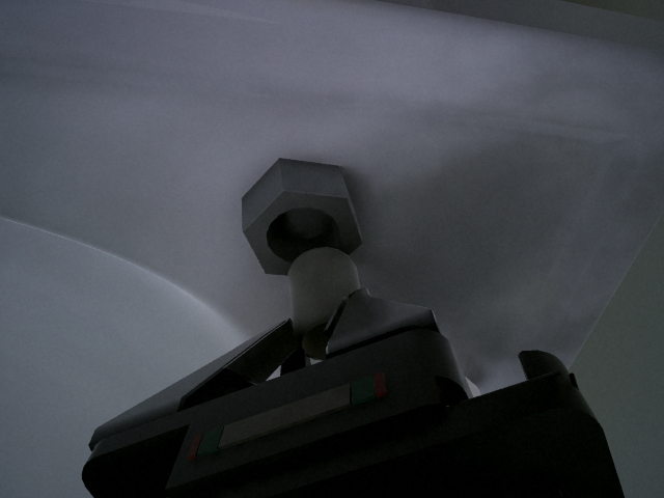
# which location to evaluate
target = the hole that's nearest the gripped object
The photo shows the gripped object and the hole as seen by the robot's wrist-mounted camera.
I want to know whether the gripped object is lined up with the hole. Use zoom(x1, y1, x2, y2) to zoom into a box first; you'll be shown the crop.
zoom(210, 190, 400, 380)
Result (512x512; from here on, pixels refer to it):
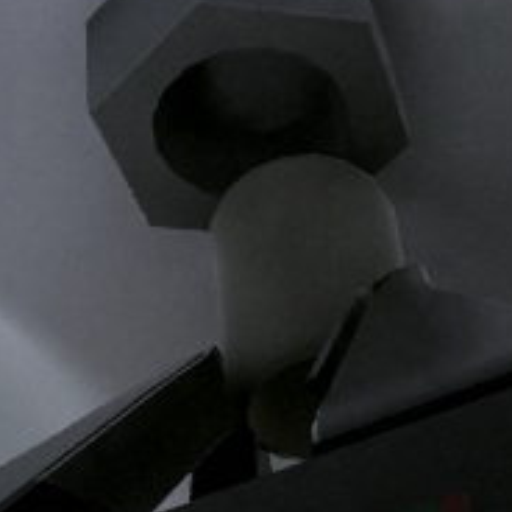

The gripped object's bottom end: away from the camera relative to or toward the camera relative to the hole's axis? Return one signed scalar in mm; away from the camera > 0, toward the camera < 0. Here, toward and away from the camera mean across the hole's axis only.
13.8

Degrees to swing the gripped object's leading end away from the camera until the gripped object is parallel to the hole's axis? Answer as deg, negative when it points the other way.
1

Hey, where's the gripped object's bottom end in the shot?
[304, 218]

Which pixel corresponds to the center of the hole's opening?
[254, 129]

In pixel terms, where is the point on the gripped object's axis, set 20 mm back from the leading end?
[324, 333]

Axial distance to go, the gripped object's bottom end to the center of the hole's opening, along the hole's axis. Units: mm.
2.9 mm

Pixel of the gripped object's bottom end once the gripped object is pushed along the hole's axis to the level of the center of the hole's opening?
[301, 204]

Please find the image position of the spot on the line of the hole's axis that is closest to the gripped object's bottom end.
[257, 144]
